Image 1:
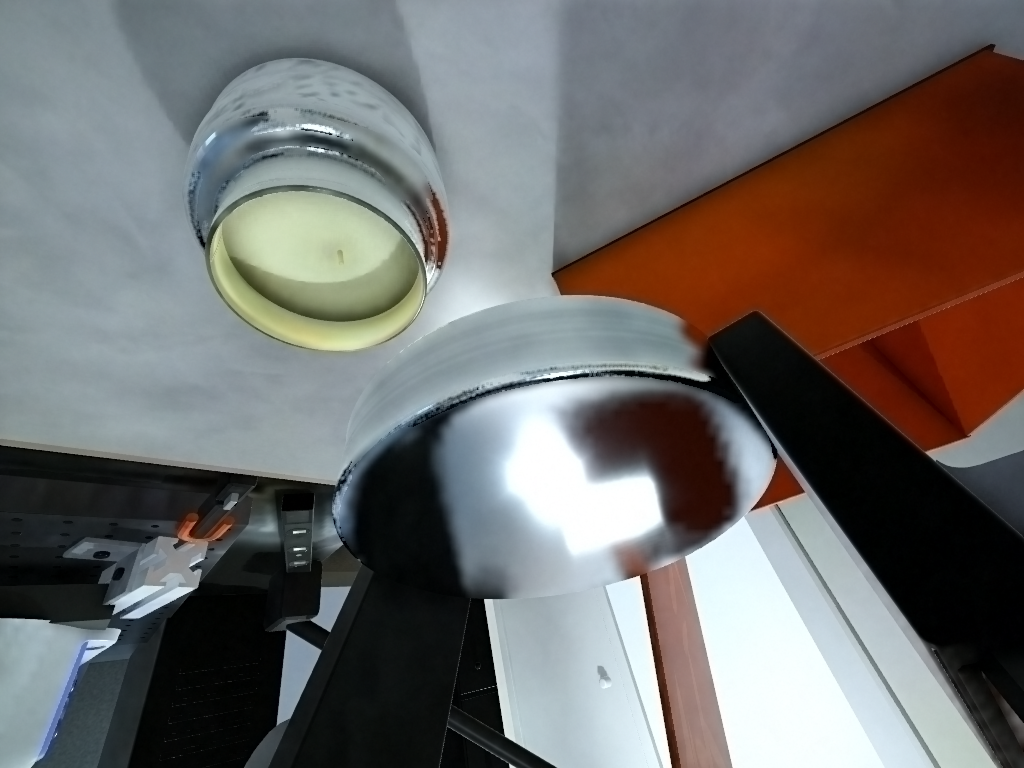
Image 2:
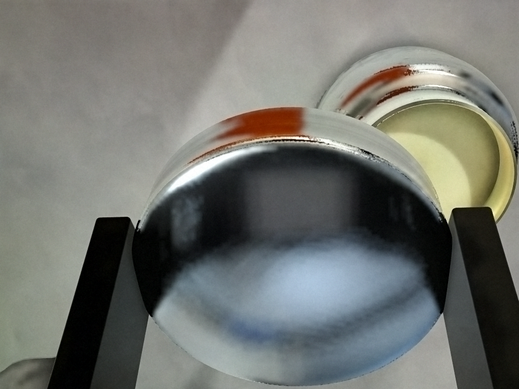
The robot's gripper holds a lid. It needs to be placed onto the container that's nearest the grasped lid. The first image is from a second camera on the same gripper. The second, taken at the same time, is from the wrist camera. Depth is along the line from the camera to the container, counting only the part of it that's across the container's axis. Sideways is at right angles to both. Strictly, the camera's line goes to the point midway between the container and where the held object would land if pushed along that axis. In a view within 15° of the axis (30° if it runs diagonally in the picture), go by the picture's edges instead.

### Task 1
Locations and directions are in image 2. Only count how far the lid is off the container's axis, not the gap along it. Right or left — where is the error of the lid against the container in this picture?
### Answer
Left
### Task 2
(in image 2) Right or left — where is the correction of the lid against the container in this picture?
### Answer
Right
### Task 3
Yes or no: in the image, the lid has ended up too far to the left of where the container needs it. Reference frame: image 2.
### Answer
Yes
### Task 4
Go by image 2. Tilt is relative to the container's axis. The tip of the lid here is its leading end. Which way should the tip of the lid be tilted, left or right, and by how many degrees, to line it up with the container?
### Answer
Left, 3 degrees
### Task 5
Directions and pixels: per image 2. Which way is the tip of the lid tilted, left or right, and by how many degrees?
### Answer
Right, 3 degrees
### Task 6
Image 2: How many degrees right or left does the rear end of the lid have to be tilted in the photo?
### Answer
3° right.
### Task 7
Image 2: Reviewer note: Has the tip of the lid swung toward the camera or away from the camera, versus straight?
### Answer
The tip has swung 10° toward the camera.
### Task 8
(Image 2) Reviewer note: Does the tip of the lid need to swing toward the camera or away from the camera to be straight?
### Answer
The tip needs to swing 10° away from the camera.
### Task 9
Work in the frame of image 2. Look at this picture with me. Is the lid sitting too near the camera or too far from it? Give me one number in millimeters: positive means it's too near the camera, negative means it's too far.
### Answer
+29 mm
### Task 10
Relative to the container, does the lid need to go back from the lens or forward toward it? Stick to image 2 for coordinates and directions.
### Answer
Back from the lens, 29 mm.
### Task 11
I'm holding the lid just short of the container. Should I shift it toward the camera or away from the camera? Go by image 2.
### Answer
I should shift it away from the camera.
